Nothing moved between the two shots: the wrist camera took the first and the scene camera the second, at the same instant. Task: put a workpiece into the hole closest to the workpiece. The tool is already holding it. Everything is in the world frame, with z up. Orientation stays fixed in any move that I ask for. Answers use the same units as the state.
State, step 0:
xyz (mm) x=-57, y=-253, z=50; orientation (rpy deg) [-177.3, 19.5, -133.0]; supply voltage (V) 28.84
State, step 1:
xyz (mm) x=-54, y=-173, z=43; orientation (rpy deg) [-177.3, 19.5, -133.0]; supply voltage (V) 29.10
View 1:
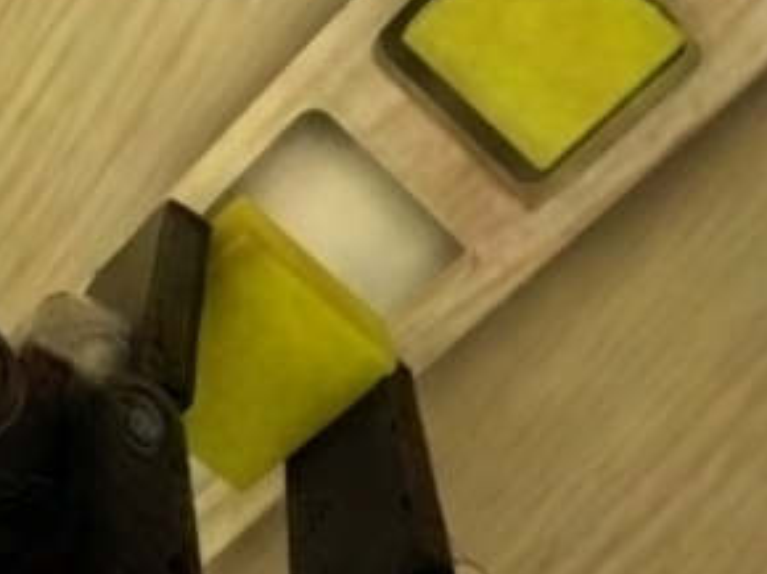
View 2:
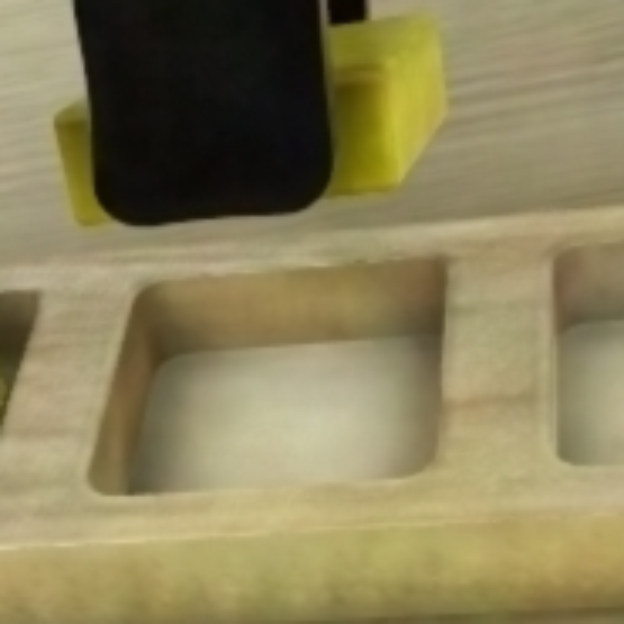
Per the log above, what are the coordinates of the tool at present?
x=-54, y=-173, z=43

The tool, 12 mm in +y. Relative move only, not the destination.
x=0, y=12, z=0

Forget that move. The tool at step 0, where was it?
x=-57, y=-253, z=50

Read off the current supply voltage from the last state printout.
29.10 V
